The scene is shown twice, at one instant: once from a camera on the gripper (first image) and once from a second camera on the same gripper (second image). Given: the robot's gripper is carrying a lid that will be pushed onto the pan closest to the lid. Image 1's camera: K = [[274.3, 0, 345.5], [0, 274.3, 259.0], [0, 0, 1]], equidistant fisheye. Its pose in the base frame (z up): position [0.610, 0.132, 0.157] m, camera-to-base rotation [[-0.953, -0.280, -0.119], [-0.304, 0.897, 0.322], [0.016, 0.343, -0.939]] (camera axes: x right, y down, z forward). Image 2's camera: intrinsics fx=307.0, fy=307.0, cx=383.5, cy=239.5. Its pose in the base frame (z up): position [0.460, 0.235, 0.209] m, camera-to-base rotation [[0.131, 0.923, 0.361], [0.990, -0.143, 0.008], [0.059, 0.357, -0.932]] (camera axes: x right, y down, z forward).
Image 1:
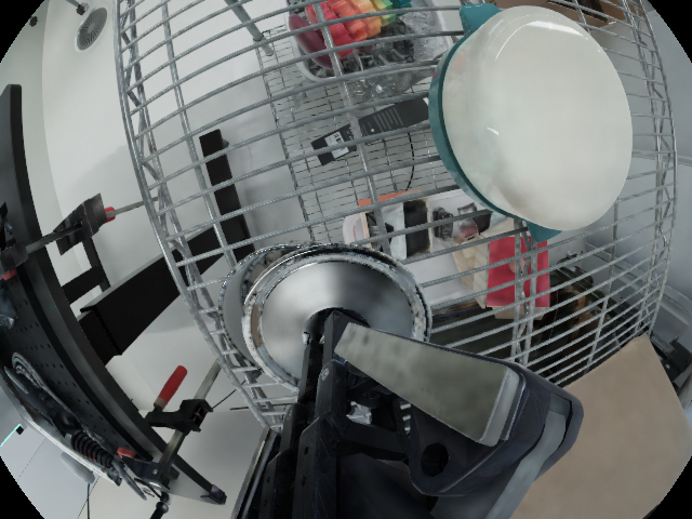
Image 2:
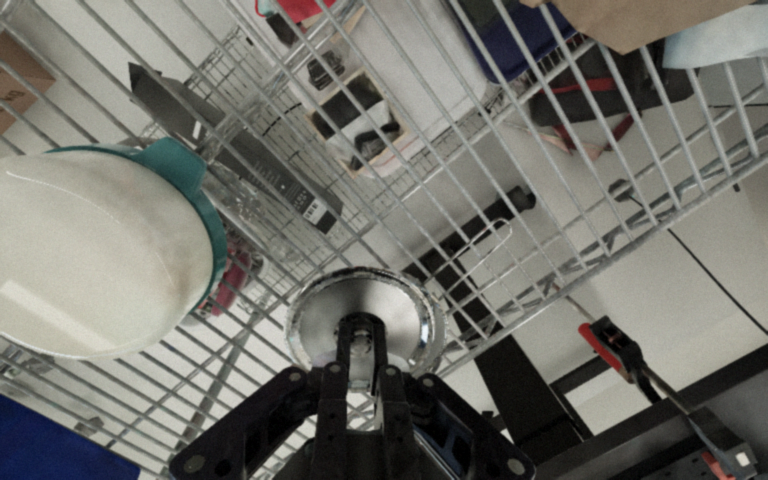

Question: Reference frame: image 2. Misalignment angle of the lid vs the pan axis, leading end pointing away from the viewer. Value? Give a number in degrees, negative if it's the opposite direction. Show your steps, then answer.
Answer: If it were straight, the lid would be seen about 37° from end-on
It's seen about 37° from end-on
Its back end leans 37 - 37 = 0°
Final answer: 0
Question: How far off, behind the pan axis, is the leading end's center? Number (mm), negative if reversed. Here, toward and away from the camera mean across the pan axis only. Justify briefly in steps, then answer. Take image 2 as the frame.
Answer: Image 2: leading end at (360, 331), pan at (383, 338)
Image 1: leading end at (336, 332), pan at (296, 326)
Let g be the gap along the axis, d the offset away from image 2's camera, and s the offset to the right in image 2
s ≈ -15.5 mm
In image 2 it looks -5.9 mm out along the axis: 0.63 g + 0.78 d + 0.04 s = -5.9
In image 1 it looks 20.9 mm across the axis (right is positive): -0.99 d - 0.13 s = 20.9
Solving: g = 15.2 mm, d = -19.1 mm
Final answer: -19.1
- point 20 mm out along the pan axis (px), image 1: (291, 347)
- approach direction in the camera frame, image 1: [-0.02, -0.34, 0.94]
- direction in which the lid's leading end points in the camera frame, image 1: [-0.03, -0.35, 0.94]
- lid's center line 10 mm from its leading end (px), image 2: (360, 341)
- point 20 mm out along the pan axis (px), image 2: (384, 358)
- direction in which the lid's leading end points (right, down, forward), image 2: [-0.06, -0.35, 0.94]
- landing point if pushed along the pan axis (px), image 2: (360, 317)
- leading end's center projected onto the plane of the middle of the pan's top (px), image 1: (337, 317)
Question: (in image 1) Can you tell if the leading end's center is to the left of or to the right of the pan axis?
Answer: right
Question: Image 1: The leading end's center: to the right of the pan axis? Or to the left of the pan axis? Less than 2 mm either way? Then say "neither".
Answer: right
